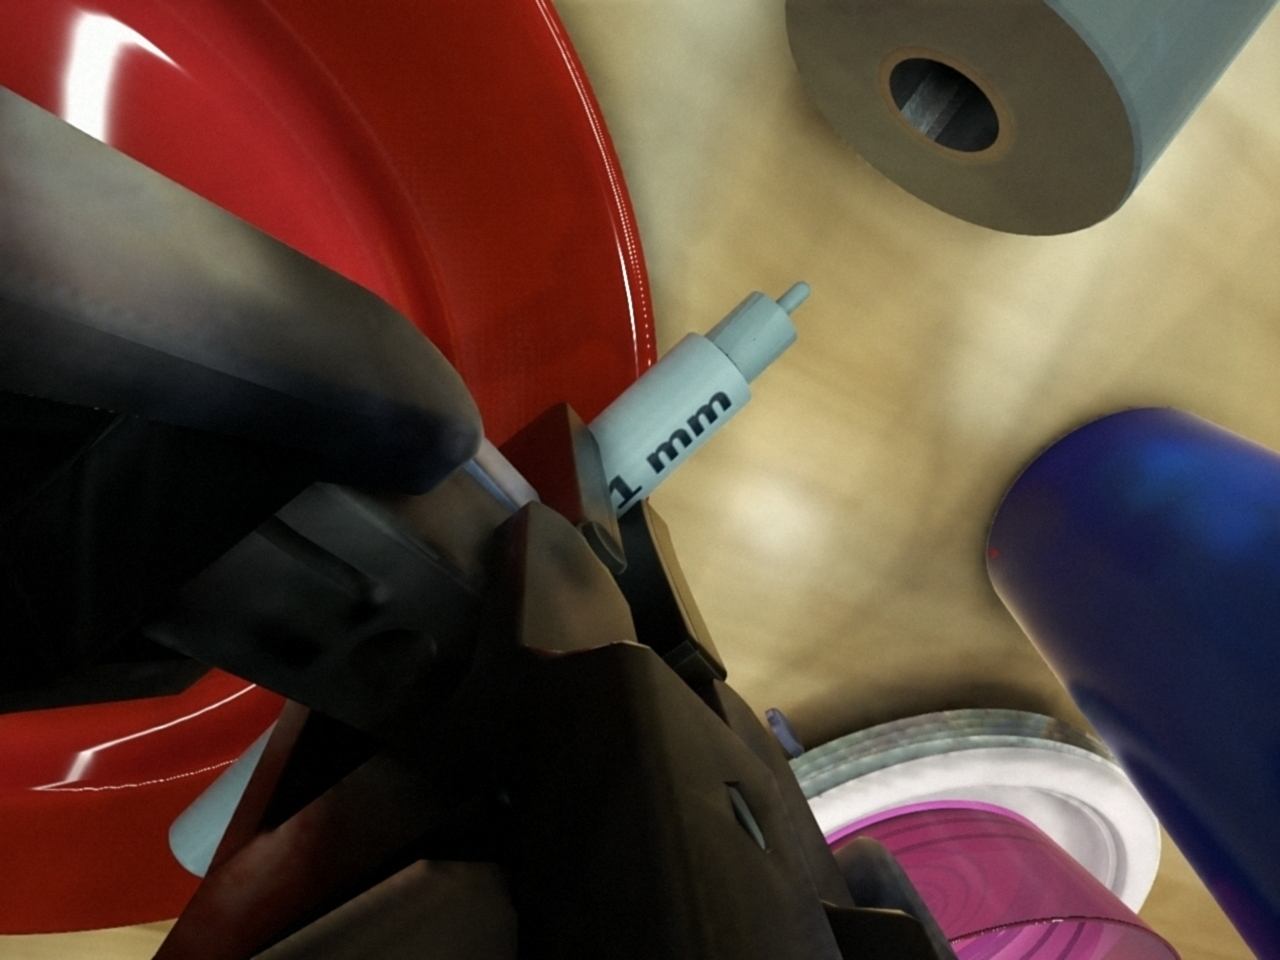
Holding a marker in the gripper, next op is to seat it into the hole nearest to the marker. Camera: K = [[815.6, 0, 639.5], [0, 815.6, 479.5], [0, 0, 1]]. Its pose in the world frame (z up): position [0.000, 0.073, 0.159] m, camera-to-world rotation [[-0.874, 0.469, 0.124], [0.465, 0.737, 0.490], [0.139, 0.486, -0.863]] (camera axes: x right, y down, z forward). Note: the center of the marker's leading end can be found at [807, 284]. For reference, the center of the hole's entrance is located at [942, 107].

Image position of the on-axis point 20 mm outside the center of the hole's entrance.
[846, 234]

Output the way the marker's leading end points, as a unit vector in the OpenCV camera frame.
[0.73, -0.68, 0.11]

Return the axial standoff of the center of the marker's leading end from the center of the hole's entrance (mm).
26.2 mm

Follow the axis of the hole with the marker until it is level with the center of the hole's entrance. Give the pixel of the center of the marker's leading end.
[927, 127]

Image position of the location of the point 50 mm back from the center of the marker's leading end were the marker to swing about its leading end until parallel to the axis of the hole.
[581, 582]

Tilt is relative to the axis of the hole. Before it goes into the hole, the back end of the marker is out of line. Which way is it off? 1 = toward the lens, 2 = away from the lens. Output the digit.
1

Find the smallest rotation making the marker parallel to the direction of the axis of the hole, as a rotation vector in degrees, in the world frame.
[-4, 1, 11]

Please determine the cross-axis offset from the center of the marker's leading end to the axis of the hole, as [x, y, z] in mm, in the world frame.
[-0.6, -2.9, 4.9]

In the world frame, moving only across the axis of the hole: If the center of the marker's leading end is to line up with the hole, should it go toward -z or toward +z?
+z

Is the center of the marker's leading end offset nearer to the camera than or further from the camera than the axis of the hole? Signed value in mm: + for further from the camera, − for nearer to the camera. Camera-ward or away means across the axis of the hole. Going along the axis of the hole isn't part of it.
5.8

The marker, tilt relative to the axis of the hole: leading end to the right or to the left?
Right

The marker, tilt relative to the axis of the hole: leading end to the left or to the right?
Right

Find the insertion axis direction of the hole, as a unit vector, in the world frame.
[-0.90, -0.31, -0.29]
